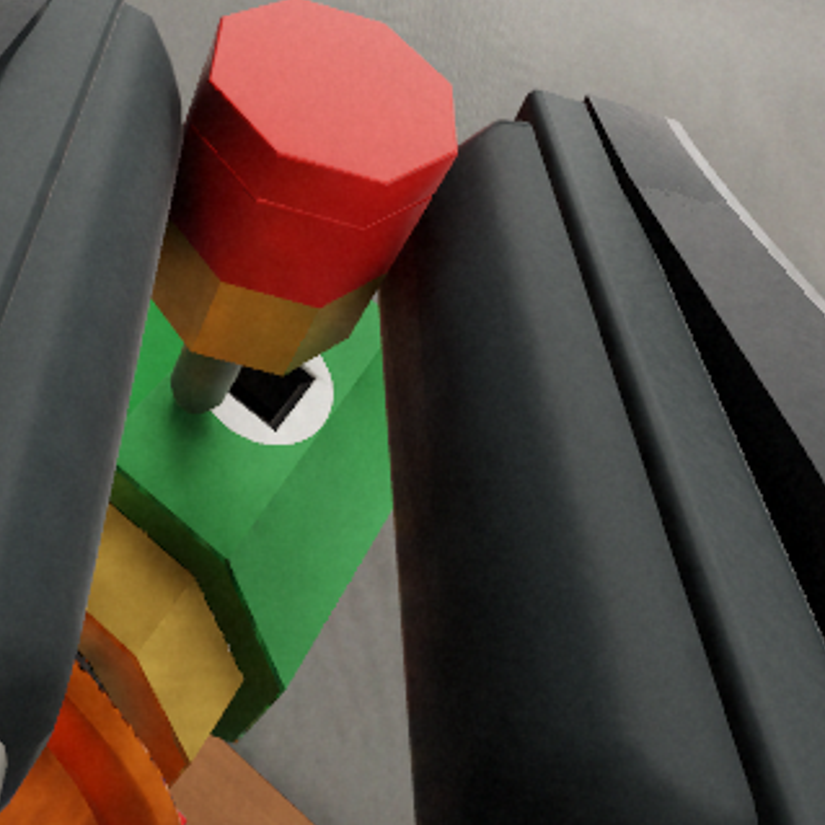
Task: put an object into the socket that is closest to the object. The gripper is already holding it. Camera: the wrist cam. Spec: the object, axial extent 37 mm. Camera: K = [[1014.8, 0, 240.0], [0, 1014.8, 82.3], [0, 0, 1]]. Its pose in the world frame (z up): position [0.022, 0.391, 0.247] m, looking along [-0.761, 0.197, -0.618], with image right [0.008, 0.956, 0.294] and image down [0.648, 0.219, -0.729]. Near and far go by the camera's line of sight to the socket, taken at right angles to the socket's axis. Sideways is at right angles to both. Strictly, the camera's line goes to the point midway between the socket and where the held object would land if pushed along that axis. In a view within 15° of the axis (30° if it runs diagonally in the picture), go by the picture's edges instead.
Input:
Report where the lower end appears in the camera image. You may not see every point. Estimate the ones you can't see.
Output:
(193, 396)
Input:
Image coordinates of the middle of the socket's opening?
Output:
(265, 377)
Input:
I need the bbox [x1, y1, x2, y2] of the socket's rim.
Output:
[215, 332, 313, 425]
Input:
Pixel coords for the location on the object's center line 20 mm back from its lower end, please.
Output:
(259, 250)
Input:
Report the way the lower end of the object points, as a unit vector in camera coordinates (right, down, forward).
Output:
[-0.27, 0.73, 0.63]
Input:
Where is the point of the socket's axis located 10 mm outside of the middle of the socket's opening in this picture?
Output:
(302, 311)
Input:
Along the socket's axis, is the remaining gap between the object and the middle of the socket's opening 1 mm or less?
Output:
yes
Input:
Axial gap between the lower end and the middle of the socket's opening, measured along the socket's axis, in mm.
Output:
0.6 mm
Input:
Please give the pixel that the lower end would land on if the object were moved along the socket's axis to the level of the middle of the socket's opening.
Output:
(191, 400)
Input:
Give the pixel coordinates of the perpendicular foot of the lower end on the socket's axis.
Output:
(267, 373)
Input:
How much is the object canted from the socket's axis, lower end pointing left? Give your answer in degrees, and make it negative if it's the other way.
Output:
-1
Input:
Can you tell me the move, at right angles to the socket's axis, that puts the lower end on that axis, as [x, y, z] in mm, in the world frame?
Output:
[-3.6, 6.8, 0.0]
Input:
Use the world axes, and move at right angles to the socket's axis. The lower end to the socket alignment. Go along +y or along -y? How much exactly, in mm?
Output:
6.8 mm +y
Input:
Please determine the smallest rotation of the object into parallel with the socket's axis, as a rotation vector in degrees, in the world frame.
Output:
[-1, 0, 0]
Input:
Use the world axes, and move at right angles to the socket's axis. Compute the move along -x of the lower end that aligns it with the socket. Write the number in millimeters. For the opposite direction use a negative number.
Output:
3.6
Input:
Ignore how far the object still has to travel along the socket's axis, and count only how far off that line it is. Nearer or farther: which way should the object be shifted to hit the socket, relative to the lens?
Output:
Farther
